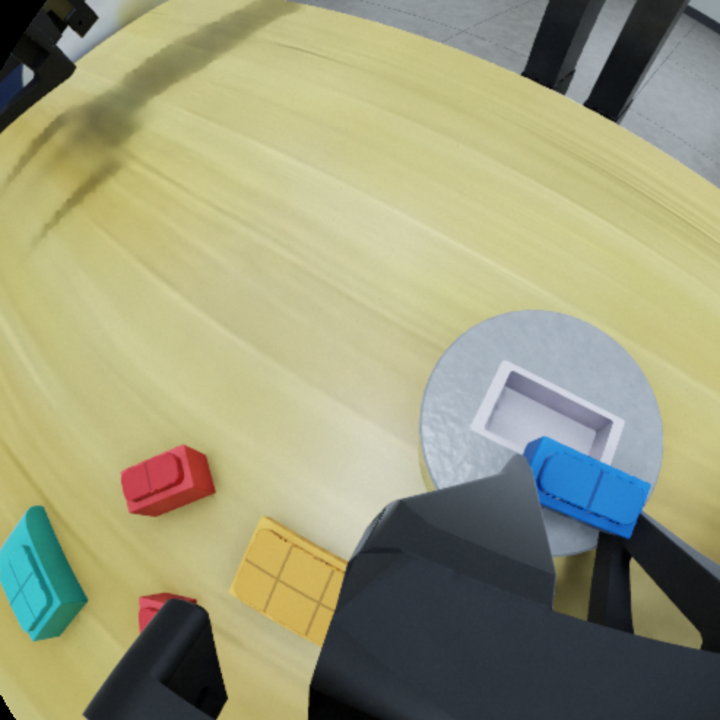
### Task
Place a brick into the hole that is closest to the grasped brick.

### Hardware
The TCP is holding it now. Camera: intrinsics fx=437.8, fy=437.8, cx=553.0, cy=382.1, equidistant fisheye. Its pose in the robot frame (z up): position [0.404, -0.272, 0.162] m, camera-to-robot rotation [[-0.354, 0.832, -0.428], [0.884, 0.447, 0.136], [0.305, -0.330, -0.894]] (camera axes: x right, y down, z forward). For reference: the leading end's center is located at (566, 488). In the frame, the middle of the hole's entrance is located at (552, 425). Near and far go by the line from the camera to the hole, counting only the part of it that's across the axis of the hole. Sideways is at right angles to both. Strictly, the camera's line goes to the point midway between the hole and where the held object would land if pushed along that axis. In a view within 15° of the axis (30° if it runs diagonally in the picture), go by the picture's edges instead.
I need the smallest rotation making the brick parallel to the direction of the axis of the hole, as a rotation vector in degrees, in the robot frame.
[0, -8, 0]

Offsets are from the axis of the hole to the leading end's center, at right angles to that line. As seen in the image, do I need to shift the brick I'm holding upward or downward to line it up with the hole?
upward

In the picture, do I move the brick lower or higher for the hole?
Move it higher in the picture.

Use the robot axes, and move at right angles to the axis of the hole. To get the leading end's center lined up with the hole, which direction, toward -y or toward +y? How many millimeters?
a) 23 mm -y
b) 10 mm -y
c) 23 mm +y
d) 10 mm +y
b

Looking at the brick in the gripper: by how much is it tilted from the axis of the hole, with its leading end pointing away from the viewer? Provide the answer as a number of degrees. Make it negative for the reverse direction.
6

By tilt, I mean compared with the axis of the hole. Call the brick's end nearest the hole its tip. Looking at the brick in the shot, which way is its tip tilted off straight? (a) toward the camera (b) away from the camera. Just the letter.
b

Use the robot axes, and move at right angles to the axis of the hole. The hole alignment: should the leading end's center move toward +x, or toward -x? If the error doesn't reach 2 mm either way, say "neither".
-x

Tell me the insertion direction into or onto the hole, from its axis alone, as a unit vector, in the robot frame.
[0.00, 0.00, -1.00]

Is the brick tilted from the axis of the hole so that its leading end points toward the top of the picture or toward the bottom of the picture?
up

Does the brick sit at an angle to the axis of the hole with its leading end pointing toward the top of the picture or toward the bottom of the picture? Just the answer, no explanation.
up

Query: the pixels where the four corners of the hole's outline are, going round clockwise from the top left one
(511, 369), (614, 421), (593, 480), (483, 428)

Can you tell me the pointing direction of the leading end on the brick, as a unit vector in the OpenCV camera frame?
[-0.25, 0.22, 0.94]

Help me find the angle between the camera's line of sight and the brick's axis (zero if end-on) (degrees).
16

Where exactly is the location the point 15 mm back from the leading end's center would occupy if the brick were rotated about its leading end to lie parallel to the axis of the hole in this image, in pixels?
(586, 482)

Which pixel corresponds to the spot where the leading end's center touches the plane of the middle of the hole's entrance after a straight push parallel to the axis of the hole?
(562, 490)
